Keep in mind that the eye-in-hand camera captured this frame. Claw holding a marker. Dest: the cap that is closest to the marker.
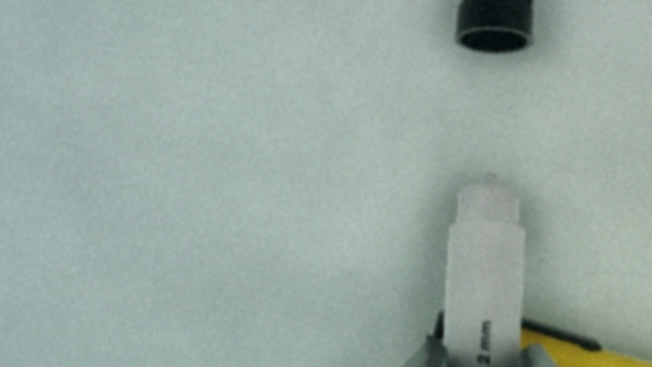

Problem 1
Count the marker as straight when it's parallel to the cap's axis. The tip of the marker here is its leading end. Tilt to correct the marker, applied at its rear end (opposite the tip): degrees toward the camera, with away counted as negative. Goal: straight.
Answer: -13°
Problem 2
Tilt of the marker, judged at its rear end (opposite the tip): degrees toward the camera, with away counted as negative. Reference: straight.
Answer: 13°
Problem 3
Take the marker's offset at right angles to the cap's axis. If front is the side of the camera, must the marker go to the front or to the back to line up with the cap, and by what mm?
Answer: To the front, 4.6 mm.
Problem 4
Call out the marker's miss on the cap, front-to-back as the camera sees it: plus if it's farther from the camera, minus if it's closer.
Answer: +4.6 mm
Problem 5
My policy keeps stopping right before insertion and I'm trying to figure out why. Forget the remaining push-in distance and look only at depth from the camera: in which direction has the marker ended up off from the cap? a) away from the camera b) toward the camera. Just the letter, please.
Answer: a
